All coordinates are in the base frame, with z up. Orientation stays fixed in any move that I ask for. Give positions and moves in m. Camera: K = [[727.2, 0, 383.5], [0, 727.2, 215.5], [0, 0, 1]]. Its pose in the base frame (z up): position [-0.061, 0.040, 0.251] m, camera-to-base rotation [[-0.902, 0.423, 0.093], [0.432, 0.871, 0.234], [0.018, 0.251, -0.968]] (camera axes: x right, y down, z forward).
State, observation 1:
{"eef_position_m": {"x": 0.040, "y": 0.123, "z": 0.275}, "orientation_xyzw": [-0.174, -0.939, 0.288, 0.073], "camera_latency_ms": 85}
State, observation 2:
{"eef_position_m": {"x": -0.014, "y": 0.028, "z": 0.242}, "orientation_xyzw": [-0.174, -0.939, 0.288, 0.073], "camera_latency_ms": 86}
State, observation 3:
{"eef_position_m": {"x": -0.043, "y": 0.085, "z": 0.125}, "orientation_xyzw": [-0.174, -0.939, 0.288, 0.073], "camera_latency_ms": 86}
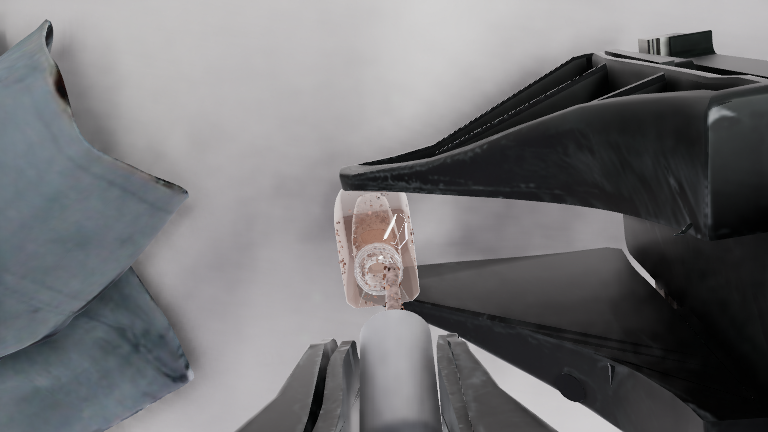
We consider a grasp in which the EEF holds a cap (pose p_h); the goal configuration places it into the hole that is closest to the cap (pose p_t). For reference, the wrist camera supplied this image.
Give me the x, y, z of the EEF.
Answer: {"x": -0.043, "y": 0.085, "z": 0.125}

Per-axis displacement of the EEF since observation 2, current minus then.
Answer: {"x": -0.029, "y": 0.057, "z": -0.117}
